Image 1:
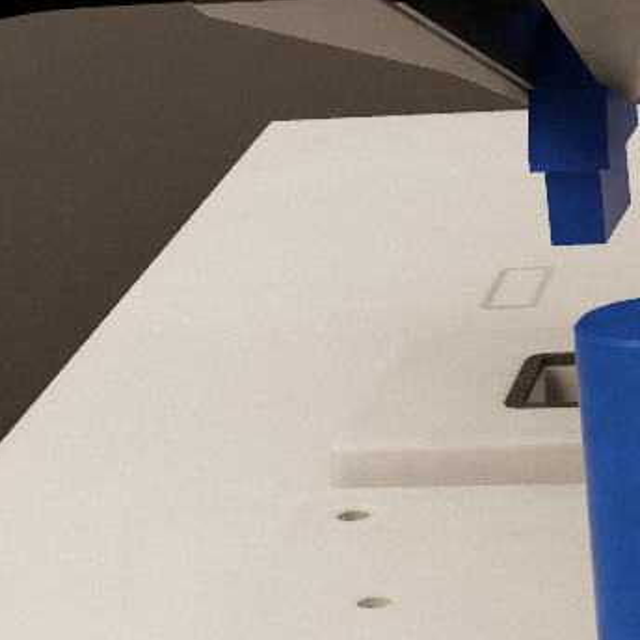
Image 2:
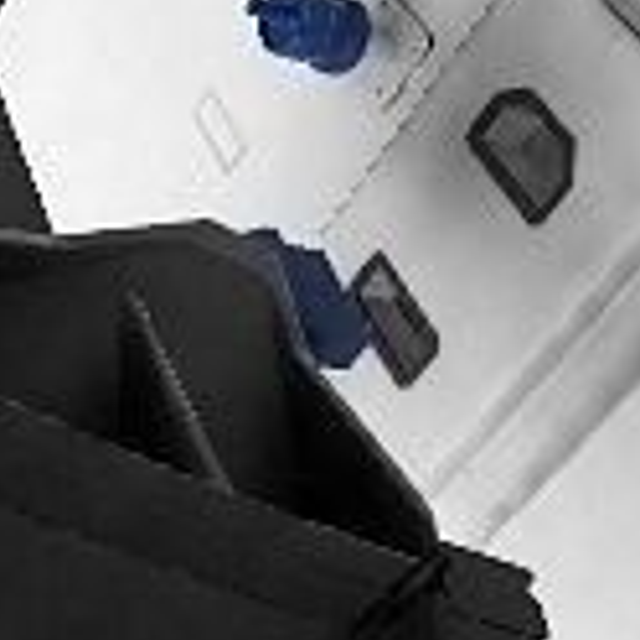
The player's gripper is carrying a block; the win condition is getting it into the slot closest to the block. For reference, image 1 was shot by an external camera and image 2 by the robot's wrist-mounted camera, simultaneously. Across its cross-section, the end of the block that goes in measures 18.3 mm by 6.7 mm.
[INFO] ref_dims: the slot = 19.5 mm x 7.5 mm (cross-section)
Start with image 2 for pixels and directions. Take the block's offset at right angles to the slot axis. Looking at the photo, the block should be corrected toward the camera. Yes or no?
No
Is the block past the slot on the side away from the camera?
No
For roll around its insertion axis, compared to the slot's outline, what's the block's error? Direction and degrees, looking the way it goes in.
Clockwise 3°
